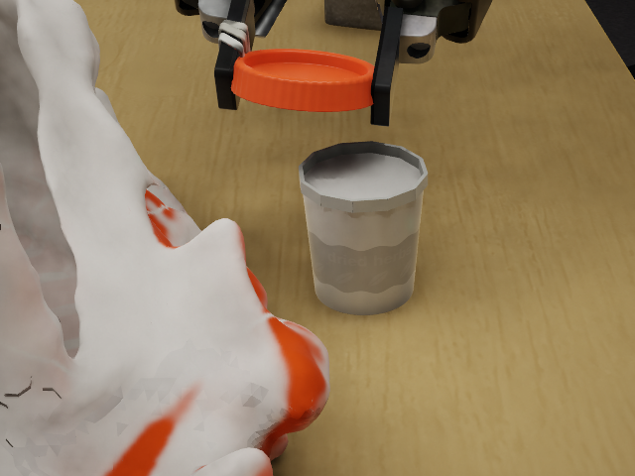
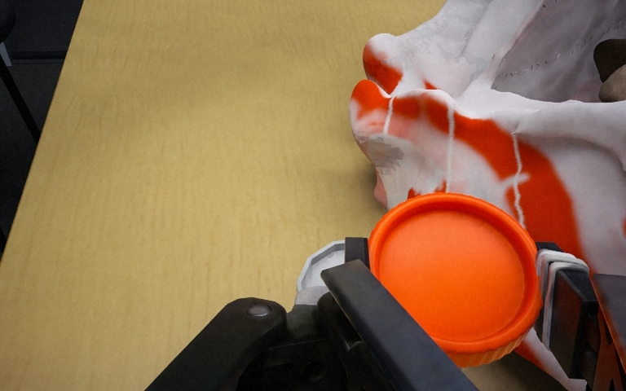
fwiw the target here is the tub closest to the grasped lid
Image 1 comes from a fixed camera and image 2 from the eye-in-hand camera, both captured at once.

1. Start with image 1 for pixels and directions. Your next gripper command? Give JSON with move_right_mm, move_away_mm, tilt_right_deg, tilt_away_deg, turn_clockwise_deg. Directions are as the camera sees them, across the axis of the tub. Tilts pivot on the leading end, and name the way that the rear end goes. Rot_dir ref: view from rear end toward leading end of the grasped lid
{"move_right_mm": 19.7, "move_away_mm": -14.8, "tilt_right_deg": -6, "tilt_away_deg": -10, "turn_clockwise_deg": 0}
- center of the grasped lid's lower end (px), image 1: [304, 92]
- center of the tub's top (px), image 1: [362, 169]
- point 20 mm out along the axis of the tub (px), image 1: [361, 117]
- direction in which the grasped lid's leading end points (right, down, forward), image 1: [-0.08, 0.93, 0.35]
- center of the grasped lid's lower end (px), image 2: [447, 280]
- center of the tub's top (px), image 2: [364, 289]
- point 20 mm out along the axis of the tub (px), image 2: [372, 251]
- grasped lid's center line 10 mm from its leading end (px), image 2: [454, 265]
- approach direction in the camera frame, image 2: [-0.06, 0.71, 0.71]
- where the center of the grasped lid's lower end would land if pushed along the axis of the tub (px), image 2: [431, 323]
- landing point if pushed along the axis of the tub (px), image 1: [306, 152]
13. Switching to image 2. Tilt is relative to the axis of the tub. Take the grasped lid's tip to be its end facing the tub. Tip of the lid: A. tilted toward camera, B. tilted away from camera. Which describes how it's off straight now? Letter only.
B
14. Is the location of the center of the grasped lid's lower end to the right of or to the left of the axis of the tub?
right
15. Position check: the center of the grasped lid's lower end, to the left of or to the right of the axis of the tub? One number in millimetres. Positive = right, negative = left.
24
